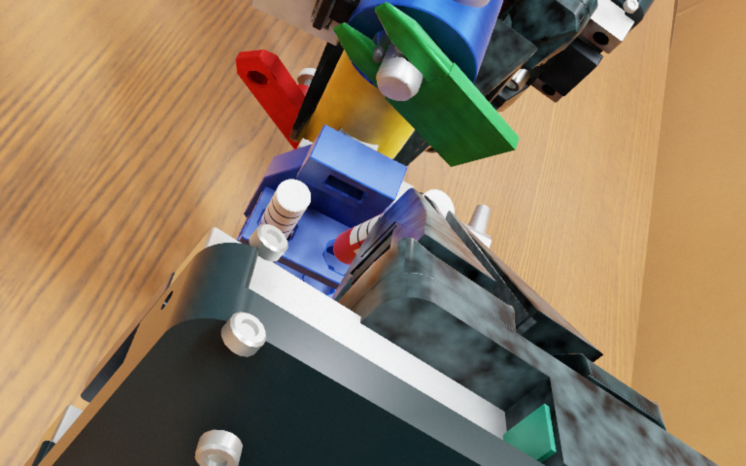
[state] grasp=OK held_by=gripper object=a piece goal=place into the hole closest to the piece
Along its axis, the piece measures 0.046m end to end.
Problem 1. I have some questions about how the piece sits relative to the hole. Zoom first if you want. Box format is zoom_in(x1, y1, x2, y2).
zoom_in(290, 210, 390, 310)
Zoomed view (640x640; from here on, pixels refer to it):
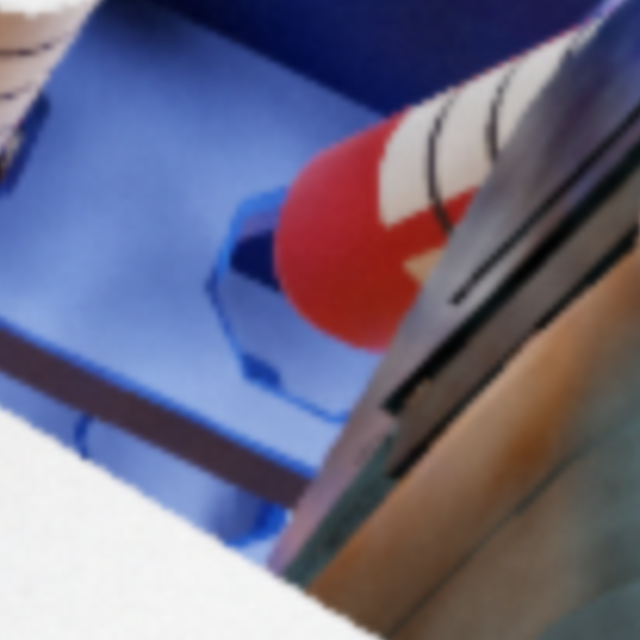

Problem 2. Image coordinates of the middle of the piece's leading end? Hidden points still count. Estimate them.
(344, 260)

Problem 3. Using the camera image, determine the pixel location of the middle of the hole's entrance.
(332, 298)

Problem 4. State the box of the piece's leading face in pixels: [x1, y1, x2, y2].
[260, 169, 426, 352]

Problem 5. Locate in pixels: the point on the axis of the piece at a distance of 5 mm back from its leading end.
(399, 236)

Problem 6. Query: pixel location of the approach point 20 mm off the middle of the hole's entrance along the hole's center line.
(482, 130)

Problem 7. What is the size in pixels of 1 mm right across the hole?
22.1

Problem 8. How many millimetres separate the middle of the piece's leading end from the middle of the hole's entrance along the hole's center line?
9.0 mm

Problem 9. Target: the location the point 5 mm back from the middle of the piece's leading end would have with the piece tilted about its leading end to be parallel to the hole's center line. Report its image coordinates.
(381, 218)

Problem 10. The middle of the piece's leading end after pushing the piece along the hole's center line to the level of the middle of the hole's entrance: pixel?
(280, 332)

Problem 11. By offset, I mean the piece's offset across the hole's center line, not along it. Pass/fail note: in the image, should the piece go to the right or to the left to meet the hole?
To the right

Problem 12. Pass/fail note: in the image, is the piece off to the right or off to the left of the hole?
Off to the left

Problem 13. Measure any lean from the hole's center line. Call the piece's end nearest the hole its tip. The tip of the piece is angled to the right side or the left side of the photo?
It is angled to the left side.

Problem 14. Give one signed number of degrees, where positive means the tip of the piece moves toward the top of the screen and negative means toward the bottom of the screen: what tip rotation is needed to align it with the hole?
-7

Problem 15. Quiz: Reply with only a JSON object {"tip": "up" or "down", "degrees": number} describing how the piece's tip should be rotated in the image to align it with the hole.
{"tip": "down", "degrees": 7}

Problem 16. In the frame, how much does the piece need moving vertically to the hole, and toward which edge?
1.9 mm, toward the top edge

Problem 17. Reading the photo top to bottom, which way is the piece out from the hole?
Toward the bottom

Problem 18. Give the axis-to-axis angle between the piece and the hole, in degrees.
12 degrees
